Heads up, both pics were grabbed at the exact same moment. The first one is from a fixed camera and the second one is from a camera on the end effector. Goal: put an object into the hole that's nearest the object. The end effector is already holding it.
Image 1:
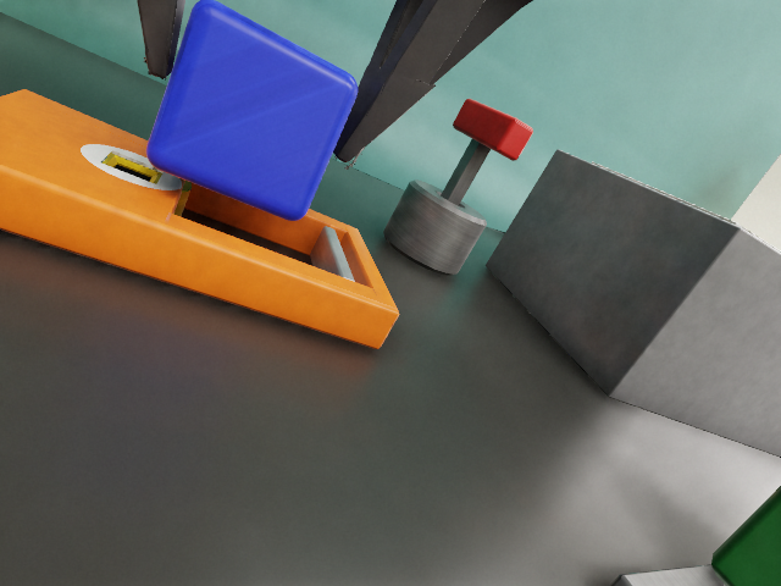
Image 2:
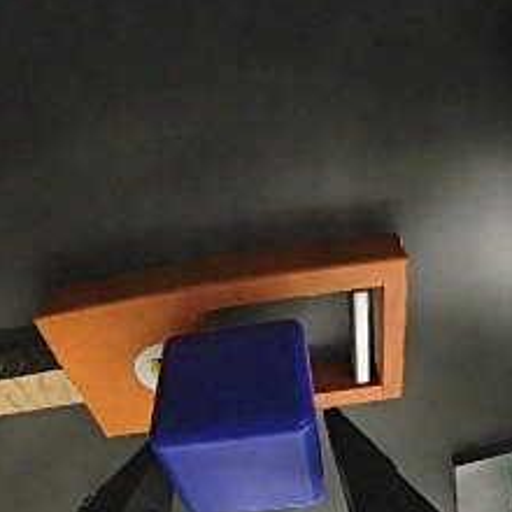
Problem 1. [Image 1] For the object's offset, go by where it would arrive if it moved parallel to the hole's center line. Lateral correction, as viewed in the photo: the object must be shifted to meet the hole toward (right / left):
Right
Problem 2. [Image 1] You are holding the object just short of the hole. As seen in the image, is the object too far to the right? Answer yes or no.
No
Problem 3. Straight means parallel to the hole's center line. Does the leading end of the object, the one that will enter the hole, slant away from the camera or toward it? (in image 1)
toward
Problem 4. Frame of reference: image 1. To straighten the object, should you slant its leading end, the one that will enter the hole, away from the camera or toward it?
away
